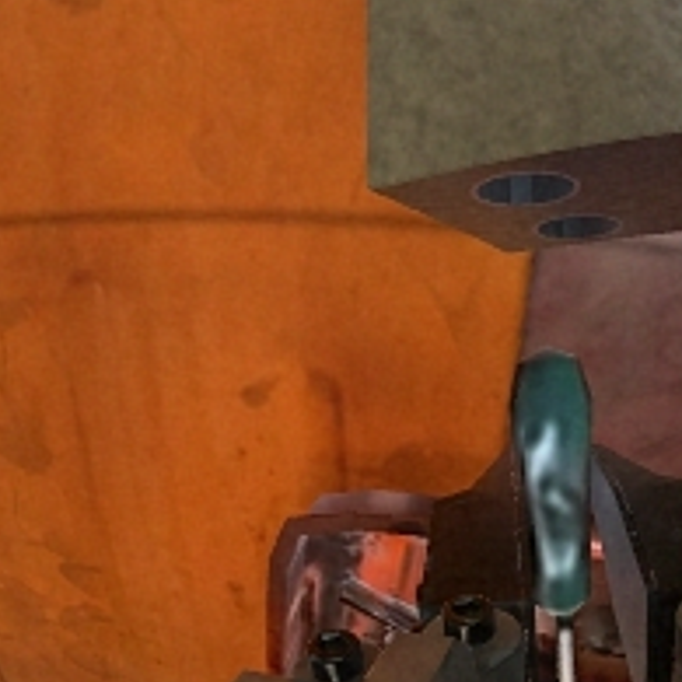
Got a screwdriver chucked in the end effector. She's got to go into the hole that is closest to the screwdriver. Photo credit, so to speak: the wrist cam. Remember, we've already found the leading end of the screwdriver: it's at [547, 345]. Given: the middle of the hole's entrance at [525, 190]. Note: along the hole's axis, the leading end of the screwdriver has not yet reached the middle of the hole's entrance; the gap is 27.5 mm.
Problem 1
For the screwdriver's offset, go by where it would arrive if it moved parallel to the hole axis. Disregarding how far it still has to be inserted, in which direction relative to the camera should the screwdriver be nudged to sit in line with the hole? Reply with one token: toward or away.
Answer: toward

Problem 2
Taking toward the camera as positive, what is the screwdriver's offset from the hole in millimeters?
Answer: -4 mm

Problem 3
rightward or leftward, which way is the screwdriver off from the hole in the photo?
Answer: rightward

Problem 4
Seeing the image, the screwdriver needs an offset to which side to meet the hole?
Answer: The left

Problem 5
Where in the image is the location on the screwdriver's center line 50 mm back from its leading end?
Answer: [563, 618]

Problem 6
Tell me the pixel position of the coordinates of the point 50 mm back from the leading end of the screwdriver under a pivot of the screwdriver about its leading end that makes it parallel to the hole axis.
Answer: [559, 626]

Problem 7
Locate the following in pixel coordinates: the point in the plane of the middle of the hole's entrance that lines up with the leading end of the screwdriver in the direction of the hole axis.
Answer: [538, 195]
